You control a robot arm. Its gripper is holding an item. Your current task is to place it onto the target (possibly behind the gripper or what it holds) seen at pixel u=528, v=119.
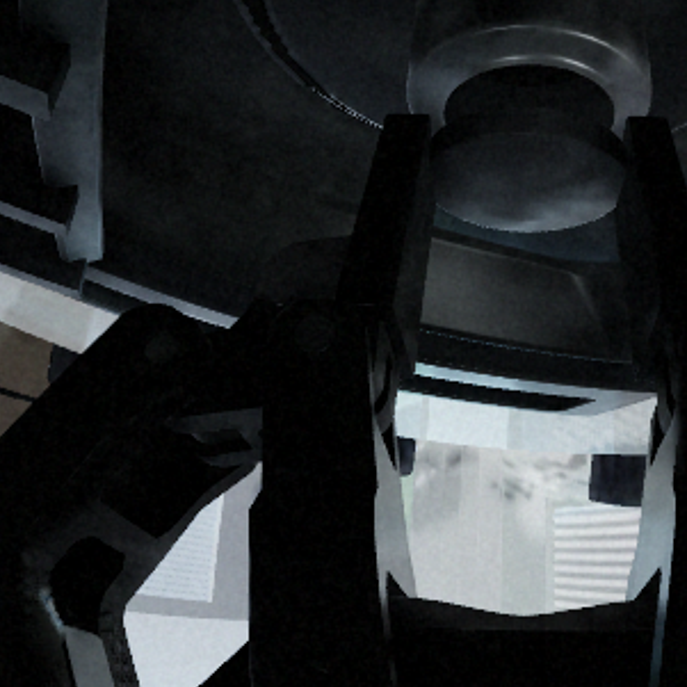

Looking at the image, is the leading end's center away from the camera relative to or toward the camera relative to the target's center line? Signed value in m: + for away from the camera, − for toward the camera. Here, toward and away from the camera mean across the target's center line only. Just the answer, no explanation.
0.000
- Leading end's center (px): x=526, y=161
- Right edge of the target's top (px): x=619, y=119
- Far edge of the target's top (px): x=528, y=165
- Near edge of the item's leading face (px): x=526, y=102
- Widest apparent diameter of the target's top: 182 px
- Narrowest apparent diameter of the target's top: 104 px
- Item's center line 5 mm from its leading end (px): x=525, y=186
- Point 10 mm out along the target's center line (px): x=528, y=166
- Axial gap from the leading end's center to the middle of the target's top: 0.009 m
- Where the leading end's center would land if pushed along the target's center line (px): x=526, y=118
